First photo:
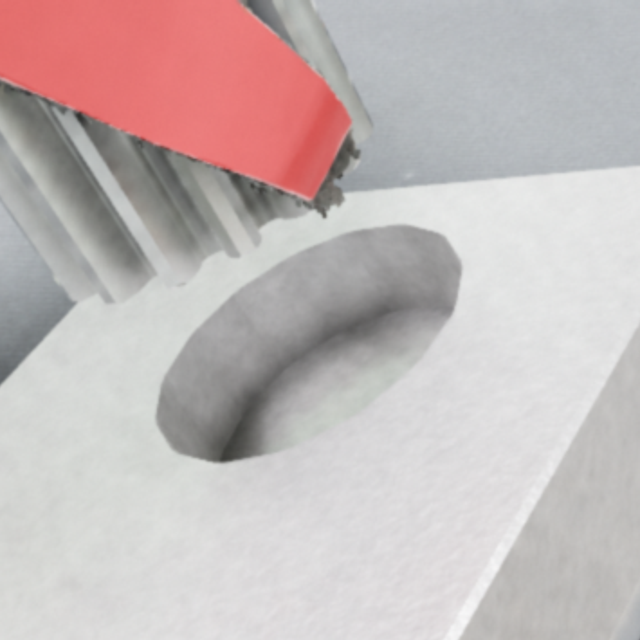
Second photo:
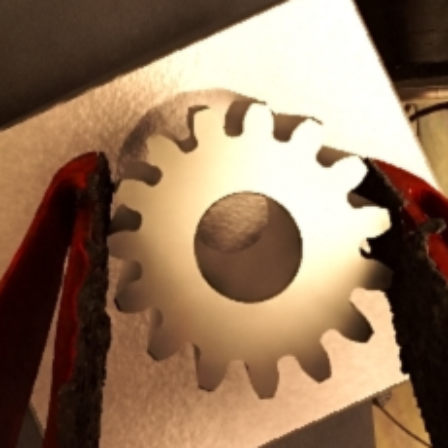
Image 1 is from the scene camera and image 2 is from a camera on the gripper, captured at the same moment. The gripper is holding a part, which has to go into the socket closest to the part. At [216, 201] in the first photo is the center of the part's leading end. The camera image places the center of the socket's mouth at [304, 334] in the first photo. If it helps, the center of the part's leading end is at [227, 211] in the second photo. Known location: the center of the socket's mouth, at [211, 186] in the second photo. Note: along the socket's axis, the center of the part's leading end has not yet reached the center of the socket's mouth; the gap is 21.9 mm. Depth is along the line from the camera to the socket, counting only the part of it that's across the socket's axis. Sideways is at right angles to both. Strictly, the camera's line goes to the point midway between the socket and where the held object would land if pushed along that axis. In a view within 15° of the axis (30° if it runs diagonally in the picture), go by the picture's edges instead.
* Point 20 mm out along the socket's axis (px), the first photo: [223, 212]
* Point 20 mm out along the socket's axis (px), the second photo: [224, 208]
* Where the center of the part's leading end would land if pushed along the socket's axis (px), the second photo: [212, 186]
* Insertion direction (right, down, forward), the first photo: [0.43, 0.69, 0.59]
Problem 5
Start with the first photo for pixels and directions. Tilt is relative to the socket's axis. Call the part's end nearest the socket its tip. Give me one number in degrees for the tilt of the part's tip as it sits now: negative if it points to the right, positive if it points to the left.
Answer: +3°
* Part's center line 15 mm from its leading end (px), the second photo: [238, 230]
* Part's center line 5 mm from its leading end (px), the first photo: [194, 165]
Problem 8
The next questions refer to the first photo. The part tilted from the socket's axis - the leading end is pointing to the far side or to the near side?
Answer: Near side
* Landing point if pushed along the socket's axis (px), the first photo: [305, 335]
